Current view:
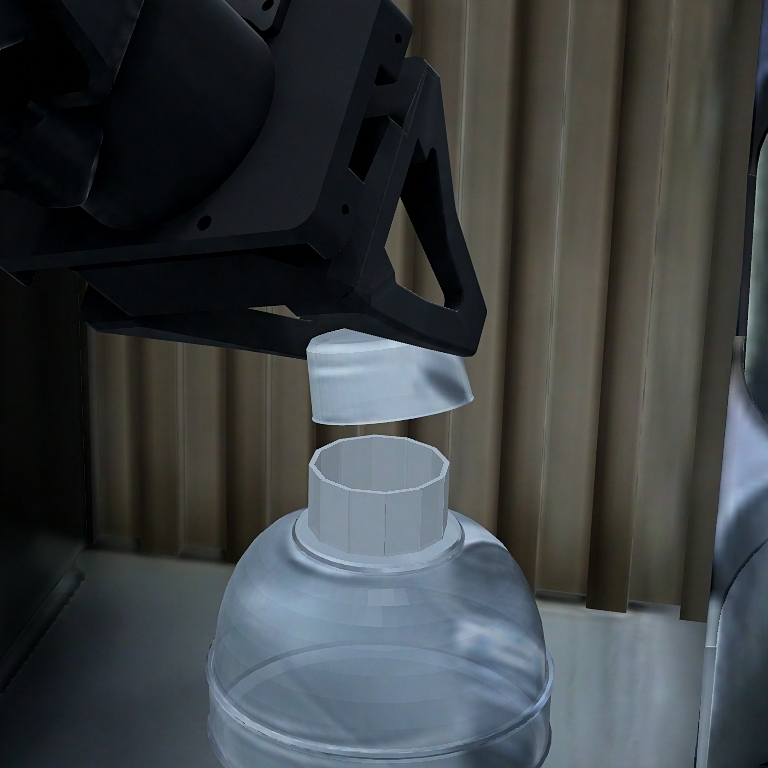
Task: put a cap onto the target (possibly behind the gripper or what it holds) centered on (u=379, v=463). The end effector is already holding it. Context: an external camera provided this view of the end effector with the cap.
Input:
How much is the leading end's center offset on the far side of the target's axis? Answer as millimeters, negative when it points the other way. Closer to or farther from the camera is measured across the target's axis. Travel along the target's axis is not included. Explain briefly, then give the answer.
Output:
Leading end at (392, 407), target at (379, 463)
Gap along the axis ≈ 10.2 mm
Pushed straight on, it lands at (392, 443)
Its miss has a component of 20.3 px to the far side
Scale that way ≈ 1.59 px/mm
Offset = 20.3 / 1.59 = 12.8 mm
Answer: 12.8
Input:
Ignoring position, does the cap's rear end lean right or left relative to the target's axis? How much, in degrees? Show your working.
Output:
Leading end at (392, 407)
10 mm back along its center line: (387, 370)
If it were straight, that would be at (393, 372)
The difference has a component of 6.0 px left
At about 3.83 px/mm, that's 6.0 / 3.83 = 1.6 mm
Its rear end leans asin(1.6 / 10) = 9° that way, so its leading end points right
Answer: Left, 9 deg
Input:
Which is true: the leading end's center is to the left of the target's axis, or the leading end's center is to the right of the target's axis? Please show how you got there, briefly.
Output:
Leading end at (392, 407), target at (379, 463)
Gap along the axis ≈ 10.2 mm
Pushed straight on, it lands at (392, 443)
Its miss has a component of 12.2 px right
Scale that way ≈ 3.82 px/mm
Offset = 12.2 / 3.82 = 3.2 mm
Answer: Right
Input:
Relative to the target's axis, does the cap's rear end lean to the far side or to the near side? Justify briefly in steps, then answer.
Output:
If it were straight, the cap would be seen about 67° from end-on
It's seen about 81° from end-on
Its rear end leans 81 - 67 = 14° to the far side, so its leading end points to the near side
Answer: Far side
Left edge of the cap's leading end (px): (311, 418)
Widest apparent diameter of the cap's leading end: 163 px
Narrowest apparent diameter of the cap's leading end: 26 px
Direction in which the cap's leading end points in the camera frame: [0.13, 0.98, 0.15]
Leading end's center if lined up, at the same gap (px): (380, 427)
